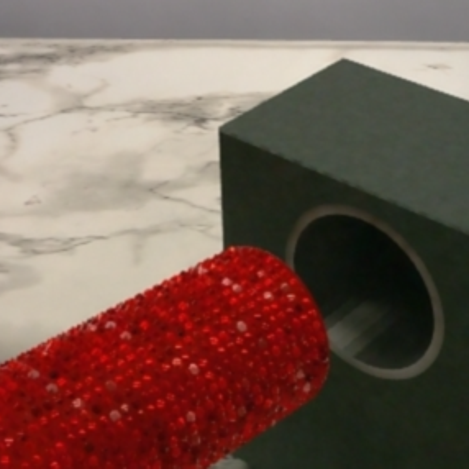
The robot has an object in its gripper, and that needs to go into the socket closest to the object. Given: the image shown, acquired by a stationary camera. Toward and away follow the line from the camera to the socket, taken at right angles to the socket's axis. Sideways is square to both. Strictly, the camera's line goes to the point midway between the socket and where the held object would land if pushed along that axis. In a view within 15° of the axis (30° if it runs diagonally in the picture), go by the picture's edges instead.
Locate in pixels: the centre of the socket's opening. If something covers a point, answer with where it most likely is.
(361, 293)

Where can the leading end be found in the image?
(274, 319)

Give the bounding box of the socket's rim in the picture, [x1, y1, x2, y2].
[293, 214, 434, 369]

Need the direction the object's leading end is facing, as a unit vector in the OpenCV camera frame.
[0.71, -0.33, 0.62]

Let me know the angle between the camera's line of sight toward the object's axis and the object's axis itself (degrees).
56.7

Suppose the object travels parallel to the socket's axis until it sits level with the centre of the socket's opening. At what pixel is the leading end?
(336, 272)

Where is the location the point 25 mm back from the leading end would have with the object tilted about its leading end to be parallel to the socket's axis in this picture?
(200, 375)

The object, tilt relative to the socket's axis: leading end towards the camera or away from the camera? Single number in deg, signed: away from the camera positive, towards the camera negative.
-3.1

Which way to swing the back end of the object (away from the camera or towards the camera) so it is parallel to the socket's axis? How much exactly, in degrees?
3.1° towards

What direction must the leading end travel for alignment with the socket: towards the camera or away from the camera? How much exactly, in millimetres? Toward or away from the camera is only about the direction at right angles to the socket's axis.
2.7 mm towards

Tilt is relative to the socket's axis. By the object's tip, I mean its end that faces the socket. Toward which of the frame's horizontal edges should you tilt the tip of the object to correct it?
Toward the top edge

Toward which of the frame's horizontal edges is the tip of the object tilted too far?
Toward the bottom edge

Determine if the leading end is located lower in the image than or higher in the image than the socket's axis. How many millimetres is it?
7.5 mm higher

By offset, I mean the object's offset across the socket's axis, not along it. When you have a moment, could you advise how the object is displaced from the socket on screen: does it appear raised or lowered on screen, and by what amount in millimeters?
Raised, 7.5 mm
